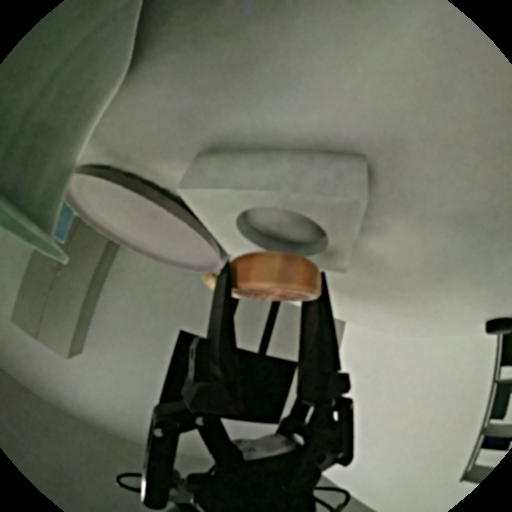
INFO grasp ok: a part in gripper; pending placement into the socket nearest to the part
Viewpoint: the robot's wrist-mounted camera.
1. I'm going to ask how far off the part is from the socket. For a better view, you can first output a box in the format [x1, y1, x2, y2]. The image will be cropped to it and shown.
[190, 180, 350, 340]
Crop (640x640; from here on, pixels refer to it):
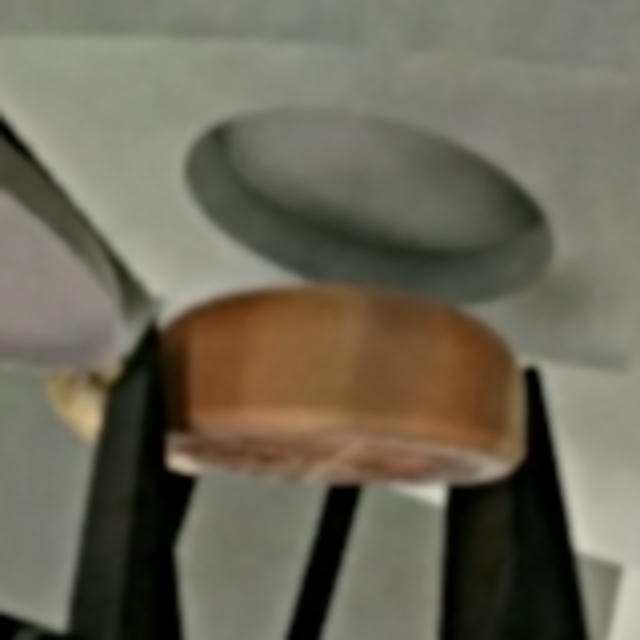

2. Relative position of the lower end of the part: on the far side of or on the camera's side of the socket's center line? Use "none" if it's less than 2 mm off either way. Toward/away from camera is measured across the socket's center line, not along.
none

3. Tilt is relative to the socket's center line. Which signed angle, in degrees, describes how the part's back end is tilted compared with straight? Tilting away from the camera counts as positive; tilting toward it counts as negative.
+4°

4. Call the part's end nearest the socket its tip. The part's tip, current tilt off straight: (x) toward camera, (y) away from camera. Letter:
x
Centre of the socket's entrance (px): (365, 222)
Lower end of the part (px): (337, 330)
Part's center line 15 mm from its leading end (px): (331, 428)
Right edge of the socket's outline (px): (545, 272)
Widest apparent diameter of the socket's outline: 381 px
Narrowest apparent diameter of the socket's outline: 180 px
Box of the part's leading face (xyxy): [178, 275, 497, 369]
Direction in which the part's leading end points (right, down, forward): [0.08, -0.95, 0.30]
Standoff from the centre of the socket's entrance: 18.3 mm
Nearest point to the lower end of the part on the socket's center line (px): (336, 328)
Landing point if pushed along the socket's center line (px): (365, 224)
